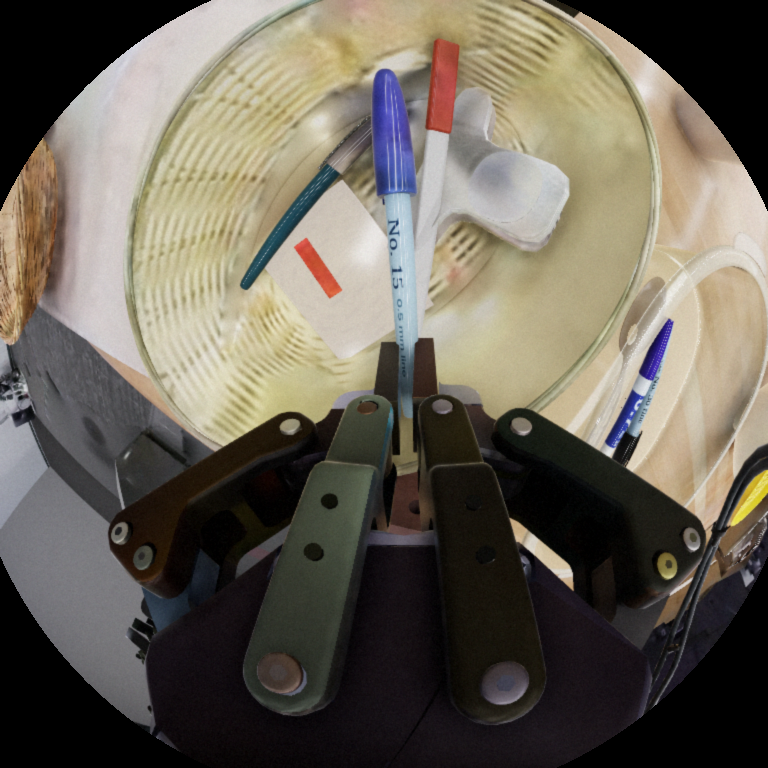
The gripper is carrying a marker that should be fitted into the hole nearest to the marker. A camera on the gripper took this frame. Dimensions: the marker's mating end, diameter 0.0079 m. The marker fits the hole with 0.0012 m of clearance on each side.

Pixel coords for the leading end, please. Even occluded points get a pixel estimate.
(410, 415)
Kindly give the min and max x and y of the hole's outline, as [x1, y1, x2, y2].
[408, 500, 426, 514]
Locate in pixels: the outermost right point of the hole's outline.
(426, 507)
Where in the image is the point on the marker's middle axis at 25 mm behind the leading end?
(408, 359)
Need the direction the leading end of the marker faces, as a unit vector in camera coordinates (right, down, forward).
[0.07, 0.90, 0.44]
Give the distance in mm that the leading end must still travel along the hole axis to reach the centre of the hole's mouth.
66.4 mm
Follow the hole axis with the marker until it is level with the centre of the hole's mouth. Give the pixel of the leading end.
(403, 509)
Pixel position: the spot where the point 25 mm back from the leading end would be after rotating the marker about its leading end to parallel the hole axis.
(413, 361)
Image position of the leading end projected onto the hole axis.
(429, 413)
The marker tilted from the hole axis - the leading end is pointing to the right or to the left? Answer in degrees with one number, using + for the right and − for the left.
+5
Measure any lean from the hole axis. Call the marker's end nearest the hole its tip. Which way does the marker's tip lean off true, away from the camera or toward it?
Toward
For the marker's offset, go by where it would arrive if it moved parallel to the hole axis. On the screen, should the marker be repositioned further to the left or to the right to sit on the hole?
It should be repositioned further to the right.
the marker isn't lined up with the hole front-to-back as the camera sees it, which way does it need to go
back, away from the camera
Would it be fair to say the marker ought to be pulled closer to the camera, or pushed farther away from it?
pushed
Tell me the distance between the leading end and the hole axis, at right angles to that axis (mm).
8.3
